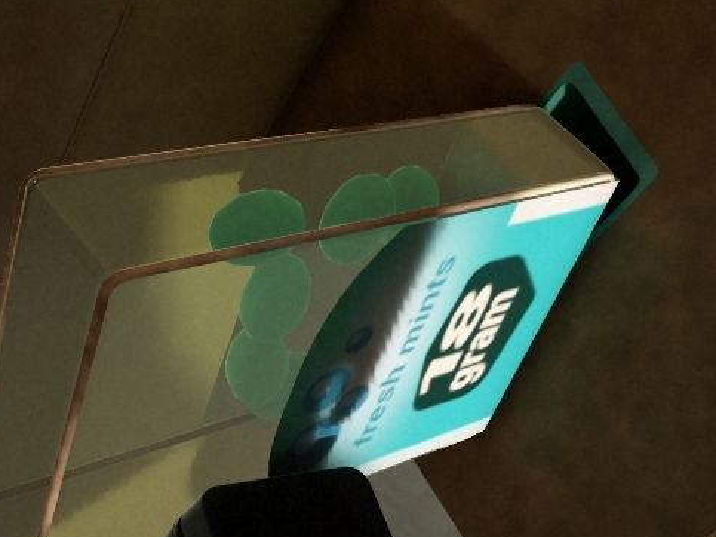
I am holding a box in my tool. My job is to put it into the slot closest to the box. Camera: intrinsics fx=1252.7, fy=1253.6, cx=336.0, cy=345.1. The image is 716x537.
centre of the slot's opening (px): [503, 243]
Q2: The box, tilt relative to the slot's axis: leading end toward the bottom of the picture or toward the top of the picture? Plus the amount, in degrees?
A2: down, 1 degree
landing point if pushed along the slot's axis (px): [515, 275]
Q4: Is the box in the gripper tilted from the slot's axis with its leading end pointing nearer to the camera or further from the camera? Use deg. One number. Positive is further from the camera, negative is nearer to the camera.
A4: 0
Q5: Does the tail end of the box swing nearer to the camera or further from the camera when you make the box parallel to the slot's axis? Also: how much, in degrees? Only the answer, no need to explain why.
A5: 0 degrees
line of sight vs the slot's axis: 42 degrees
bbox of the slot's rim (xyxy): [390, 77, 645, 384]
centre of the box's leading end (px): [508, 277]
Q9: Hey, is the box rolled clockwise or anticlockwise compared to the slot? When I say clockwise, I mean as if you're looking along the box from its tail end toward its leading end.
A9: anticlockwise
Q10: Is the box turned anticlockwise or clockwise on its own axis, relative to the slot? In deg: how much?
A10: anticlockwise, 14 degrees
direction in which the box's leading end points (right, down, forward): [0.74, -0.22, 0.64]
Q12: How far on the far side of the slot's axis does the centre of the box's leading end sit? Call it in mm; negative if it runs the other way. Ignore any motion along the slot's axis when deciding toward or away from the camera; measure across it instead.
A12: -0.5
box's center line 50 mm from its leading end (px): [185, 369]
